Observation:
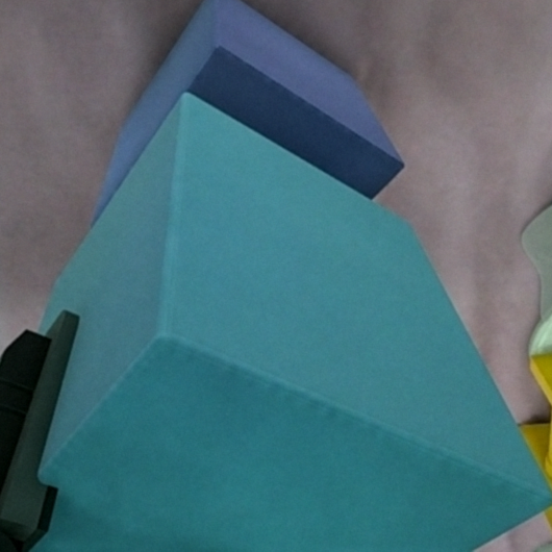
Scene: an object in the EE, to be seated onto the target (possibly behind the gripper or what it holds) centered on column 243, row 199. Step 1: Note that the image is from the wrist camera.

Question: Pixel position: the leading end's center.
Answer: (228, 252)
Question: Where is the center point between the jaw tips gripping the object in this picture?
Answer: (209, 404)
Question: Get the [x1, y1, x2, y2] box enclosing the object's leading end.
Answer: [54, 88, 410, 368]
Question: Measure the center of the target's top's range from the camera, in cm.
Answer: 15.7 cm
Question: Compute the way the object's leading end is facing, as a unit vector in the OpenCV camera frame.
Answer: [-0.03, -0.50, 0.86]
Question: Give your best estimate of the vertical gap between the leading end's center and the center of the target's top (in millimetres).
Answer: 18
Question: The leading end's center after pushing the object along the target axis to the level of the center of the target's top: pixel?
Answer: (226, 213)
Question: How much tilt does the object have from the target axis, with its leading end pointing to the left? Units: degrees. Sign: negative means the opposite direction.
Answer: 0.2
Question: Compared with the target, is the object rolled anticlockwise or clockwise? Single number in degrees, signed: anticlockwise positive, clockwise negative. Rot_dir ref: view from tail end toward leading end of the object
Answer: 0.4
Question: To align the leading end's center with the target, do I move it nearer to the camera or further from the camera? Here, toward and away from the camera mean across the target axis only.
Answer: nearer
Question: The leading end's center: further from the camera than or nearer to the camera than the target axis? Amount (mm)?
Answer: 5 mm further
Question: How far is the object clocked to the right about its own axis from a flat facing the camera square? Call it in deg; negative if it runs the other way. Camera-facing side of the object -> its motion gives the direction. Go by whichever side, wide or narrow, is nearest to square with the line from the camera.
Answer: 35.9
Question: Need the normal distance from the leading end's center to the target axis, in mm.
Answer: 7
